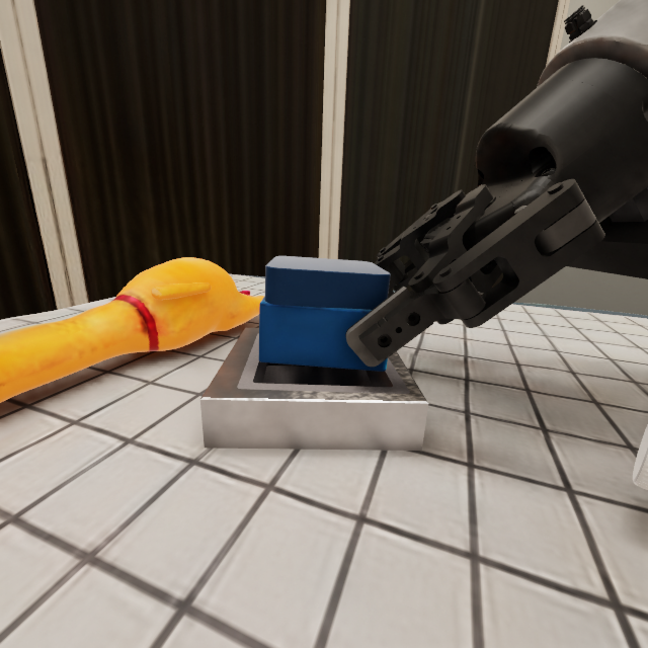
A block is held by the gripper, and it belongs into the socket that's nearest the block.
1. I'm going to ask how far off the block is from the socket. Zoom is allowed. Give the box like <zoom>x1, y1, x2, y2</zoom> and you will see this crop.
<zoom>190, 220, 420, 450</zoom>
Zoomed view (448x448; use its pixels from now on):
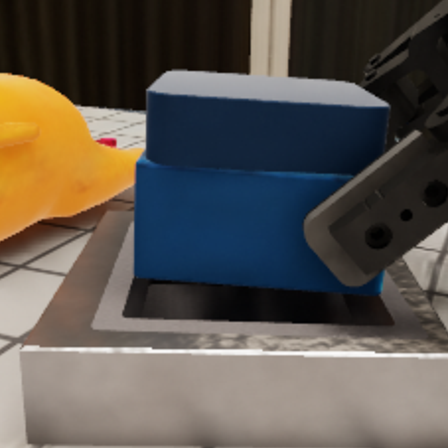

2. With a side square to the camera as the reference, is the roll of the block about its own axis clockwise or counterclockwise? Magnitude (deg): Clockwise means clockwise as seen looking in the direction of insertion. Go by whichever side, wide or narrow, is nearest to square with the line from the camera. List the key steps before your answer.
Across its bottom, its midline runs from [145, 239] to [364, 253]
Square to the camera, that would run from [145, 238] to [364, 254]
So it's rolled about 1° counterclockwise
Final answer: 1° counterclockwise

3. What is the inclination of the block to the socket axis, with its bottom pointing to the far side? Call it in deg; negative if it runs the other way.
-1

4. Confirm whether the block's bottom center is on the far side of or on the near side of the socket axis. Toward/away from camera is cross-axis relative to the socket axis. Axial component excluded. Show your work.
Bottom at [255, 246], socket at [252, 268]
Gap along the axis ≈ 4.7 mm
Pushed straight in, it lands at [254, 260]
Its miss has a component of 8.6 px to the far side
Scale that way ≈ 1.27 px/mm
Offset = 8.6 / 1.27 = 6.8 mm
Final answer: Far side
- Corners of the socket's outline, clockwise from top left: [149, 227], [351, 232], [394, 326], [112, 320]
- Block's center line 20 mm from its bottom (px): [259, 184]
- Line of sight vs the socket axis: 67°
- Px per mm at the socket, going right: 3.3
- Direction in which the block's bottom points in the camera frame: [-0.07, 0.96, 0.28]
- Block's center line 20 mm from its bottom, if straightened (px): [257, 184]
